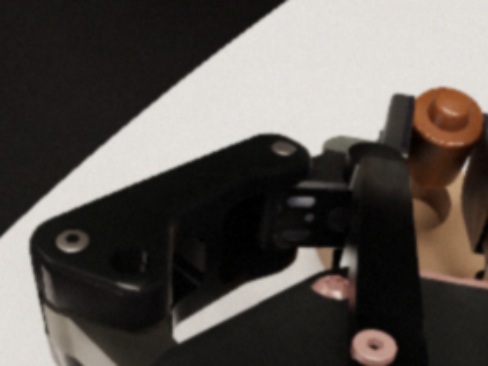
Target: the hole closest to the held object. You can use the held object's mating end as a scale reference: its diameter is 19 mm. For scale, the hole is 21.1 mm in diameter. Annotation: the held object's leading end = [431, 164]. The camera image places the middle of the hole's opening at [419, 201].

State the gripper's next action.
It's lined up and straight, so slide it straight in.
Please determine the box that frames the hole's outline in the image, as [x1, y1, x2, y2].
[386, 173, 451, 230]
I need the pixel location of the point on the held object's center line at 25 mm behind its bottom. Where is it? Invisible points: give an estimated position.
[449, 113]
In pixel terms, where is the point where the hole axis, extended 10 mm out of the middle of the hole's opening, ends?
[424, 186]
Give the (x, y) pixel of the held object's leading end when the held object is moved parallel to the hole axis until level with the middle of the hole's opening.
[418, 201]
